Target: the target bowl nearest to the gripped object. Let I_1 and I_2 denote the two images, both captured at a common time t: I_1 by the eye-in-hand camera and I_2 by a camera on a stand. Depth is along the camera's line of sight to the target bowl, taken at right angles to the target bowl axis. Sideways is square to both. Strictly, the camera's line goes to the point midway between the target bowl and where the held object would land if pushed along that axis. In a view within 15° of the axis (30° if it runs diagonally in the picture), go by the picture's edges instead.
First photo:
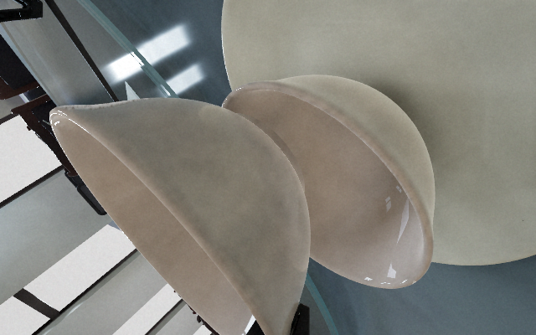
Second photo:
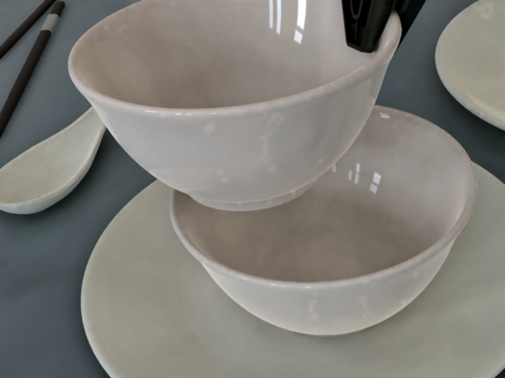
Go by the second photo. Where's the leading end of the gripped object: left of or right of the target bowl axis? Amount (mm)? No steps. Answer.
Left, 24.5 mm

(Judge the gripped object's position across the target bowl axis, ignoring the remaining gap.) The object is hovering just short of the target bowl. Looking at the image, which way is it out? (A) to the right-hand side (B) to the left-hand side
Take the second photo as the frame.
B

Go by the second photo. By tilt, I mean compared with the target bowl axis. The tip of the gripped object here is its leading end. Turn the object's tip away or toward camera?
away

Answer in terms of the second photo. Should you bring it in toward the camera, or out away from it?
In toward the camera

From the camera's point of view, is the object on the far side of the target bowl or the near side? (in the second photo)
The far side

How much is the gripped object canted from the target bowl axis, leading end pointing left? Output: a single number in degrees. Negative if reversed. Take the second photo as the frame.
1.0
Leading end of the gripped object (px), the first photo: (258,163)
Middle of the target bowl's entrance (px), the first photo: (303,196)
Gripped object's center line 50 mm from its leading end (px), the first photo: (168,240)
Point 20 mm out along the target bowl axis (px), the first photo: (274,226)
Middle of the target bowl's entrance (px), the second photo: (320,182)
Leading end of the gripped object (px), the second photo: (251,173)
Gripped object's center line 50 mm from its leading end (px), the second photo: (234,47)
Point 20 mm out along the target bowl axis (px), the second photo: (315,137)
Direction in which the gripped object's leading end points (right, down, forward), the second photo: [0.11, 0.84, 0.53]
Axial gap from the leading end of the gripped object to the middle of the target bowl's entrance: 5.4 mm
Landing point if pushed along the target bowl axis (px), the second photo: (253,185)
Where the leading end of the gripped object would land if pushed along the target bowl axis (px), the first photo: (266,156)

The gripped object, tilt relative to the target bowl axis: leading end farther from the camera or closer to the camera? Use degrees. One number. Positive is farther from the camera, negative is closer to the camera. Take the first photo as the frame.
4.9
